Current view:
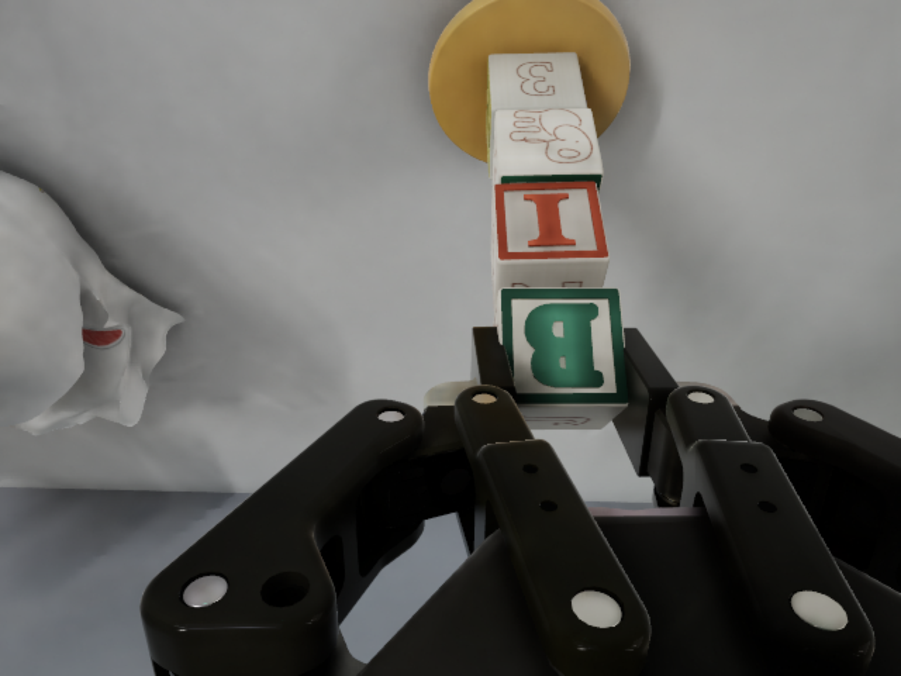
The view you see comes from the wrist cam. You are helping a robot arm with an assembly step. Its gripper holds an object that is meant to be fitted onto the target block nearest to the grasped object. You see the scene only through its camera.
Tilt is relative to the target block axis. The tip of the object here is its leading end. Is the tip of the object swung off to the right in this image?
Yes.
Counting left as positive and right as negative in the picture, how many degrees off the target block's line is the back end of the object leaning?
3.0°
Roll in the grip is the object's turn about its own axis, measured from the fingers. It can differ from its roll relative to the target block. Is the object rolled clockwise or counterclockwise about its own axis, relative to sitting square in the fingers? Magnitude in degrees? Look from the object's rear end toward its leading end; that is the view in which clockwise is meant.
Counterclockwise, 1.4 degrees
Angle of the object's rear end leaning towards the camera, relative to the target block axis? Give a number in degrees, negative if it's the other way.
-15.2
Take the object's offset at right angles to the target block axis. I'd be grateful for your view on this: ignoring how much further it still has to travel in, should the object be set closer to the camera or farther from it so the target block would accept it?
farther
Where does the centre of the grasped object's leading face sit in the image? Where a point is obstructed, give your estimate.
(550, 308)
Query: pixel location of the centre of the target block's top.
(548, 295)
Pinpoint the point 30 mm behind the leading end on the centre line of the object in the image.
(556, 418)
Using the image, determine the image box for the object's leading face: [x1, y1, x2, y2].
[491, 285, 621, 327]
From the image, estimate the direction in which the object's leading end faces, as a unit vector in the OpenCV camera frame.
[0.00, -0.95, 0.32]
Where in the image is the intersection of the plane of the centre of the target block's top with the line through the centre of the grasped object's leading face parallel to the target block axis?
(548, 284)
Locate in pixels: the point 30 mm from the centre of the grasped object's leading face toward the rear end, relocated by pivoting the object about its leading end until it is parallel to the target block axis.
(561, 407)
